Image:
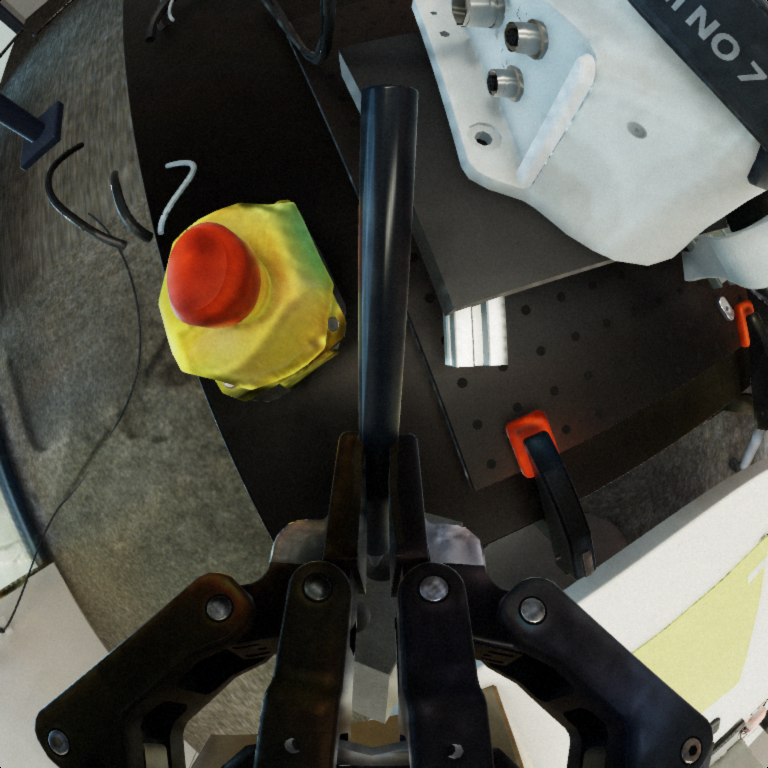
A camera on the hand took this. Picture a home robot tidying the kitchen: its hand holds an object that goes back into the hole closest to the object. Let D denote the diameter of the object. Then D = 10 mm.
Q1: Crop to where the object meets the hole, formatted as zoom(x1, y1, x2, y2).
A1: zoom(320, 470, 440, 590)
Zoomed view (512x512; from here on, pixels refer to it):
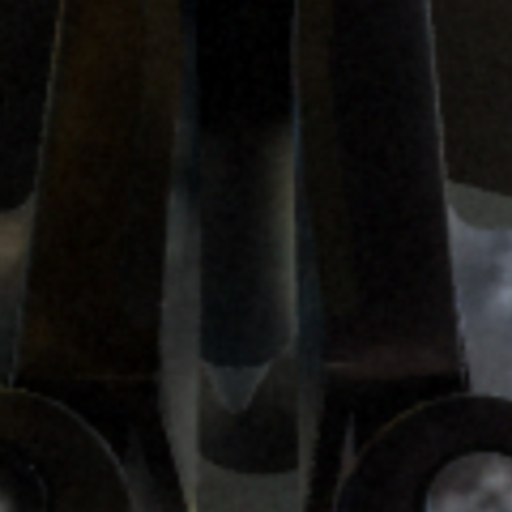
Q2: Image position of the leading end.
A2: (235, 403)
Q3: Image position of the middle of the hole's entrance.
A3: (261, 411)
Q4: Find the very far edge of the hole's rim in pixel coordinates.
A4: (262, 352)
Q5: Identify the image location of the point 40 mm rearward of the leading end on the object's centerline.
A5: (242, 130)
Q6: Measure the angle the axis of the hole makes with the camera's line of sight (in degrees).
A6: 41 degrees
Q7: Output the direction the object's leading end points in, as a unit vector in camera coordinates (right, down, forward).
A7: [-0.03, 0.84, 0.55]
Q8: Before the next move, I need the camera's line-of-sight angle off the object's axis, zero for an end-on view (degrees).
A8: 29 degrees
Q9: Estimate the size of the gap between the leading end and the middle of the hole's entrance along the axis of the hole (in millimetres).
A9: 3.1 mm
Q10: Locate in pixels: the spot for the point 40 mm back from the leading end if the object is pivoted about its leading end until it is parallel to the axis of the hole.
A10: (240, 48)
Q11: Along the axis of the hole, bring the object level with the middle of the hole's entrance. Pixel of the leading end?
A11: (234, 425)
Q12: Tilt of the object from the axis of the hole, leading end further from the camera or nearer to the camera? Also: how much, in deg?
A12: Further, 12 degrees
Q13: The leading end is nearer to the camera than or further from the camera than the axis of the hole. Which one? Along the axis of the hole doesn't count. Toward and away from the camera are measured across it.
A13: Nearer
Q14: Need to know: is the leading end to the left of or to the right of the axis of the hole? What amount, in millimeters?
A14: Left, 2.4 mm
